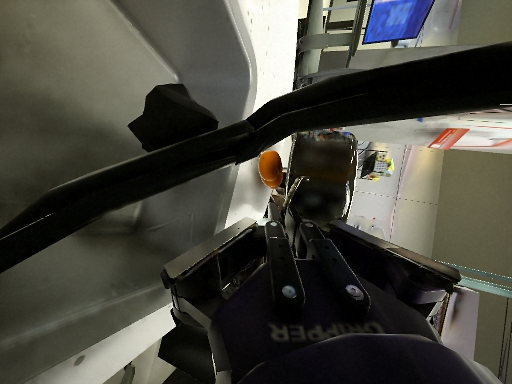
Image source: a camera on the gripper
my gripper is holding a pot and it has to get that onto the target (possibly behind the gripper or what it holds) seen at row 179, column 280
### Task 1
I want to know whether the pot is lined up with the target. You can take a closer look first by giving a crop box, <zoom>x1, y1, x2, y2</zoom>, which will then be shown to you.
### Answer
<zoom>240, 90, 420, 270</zoom>
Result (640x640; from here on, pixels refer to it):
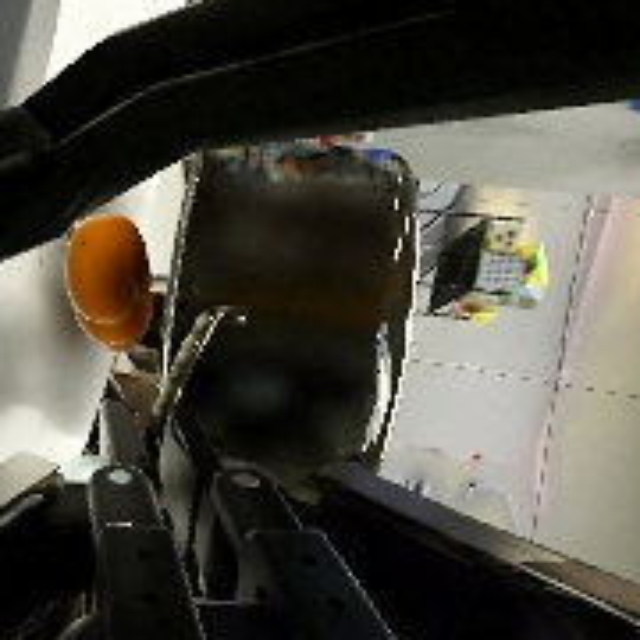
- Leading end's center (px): (194, 320)
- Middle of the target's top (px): (144, 318)
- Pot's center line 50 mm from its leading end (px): (346, 336)
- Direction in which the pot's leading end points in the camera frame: [-0.94, -0.13, 0.32]
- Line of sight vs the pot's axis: 83°
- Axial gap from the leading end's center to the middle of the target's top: 17 mm
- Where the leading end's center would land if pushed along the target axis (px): (147, 312)
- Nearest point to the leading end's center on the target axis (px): (192, 326)
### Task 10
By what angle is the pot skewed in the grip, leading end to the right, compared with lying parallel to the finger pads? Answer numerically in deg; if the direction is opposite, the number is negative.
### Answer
-68
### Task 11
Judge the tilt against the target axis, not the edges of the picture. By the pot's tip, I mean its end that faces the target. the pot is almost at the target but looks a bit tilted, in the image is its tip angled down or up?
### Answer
its tip is angled down.
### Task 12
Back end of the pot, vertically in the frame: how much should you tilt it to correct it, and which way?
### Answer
3°, down
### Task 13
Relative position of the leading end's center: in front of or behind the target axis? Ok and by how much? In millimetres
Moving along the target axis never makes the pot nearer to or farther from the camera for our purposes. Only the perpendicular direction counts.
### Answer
Hard to tell from this view: probably between 4 mm in front and 23 mm behind. I'd look again from closer, or from another side.
